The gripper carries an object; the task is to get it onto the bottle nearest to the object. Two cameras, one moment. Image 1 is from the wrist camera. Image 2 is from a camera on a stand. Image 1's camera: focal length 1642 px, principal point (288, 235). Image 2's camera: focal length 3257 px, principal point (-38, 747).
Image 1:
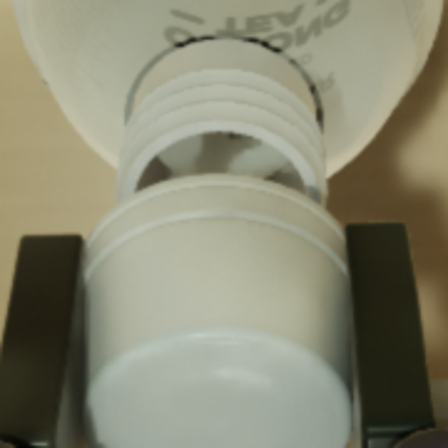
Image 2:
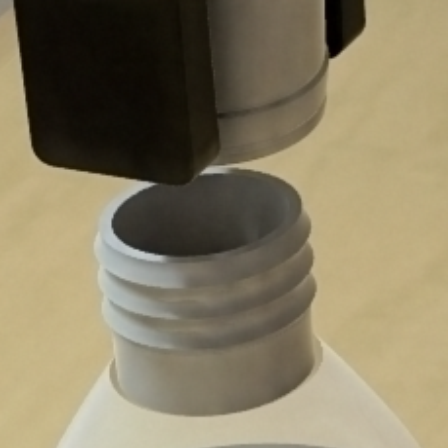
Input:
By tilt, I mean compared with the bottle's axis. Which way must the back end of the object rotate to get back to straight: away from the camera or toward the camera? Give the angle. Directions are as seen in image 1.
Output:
Toward the camera, 8°
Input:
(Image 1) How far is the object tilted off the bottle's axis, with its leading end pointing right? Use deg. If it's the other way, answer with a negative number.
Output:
-1
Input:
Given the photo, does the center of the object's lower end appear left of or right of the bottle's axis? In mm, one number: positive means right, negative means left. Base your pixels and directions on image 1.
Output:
0.0
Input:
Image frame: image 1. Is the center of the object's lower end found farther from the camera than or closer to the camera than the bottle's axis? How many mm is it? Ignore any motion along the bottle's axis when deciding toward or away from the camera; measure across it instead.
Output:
0.1 mm farther
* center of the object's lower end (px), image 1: (218, 277)
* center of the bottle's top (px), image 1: (221, 205)
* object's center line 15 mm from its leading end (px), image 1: (217, 371)
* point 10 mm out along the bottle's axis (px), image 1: (219, 251)
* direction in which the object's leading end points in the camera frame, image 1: [-0.03, -0.68, 0.74]
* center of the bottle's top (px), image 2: (199, 214)
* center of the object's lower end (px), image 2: (188, 100)
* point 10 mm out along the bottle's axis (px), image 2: (191, 139)
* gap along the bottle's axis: 15.2 mm
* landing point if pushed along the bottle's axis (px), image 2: (200, 214)
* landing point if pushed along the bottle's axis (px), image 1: (220, 206)
